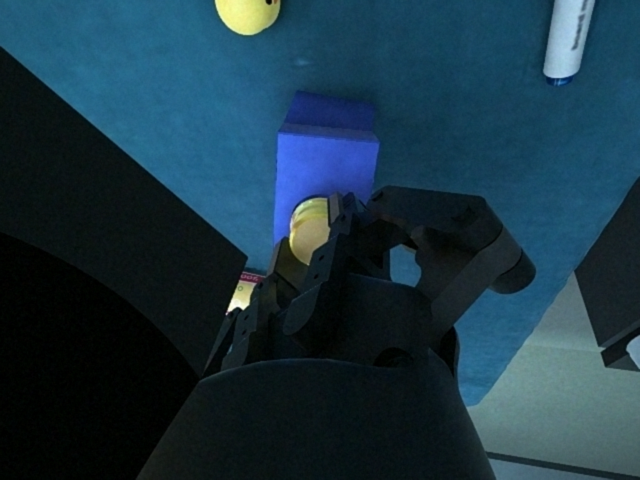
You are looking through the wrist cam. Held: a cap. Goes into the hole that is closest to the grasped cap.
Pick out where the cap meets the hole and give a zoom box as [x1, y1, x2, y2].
[260, 140, 380, 260]
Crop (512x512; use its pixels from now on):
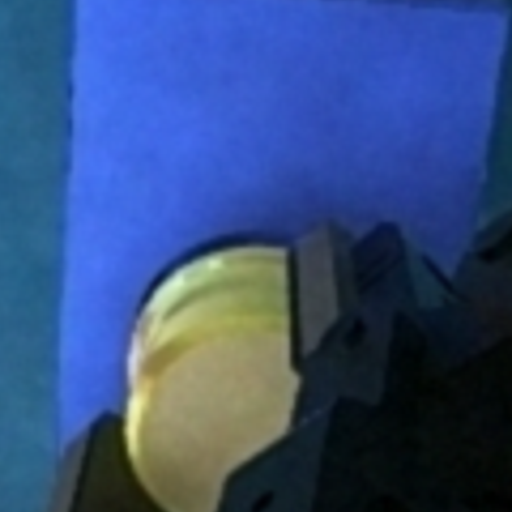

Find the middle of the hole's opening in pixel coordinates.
(253, 346)

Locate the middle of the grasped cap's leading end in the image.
(254, 362)

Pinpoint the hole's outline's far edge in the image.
(253, 454)

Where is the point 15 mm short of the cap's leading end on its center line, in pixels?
(253, 412)

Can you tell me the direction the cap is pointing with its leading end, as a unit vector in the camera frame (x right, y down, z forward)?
[0.01, -0.45, 0.89]

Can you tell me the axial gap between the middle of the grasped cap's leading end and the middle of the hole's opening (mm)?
13.8 mm

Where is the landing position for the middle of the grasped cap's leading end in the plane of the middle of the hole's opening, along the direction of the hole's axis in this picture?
(254, 322)

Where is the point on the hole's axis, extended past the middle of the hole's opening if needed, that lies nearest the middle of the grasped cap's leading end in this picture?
(253, 387)

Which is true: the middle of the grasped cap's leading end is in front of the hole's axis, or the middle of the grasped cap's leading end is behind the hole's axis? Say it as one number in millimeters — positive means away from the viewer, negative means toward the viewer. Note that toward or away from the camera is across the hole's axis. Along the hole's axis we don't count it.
-3.7

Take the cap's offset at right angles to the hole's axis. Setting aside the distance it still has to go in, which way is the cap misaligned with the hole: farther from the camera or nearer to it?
Nearer
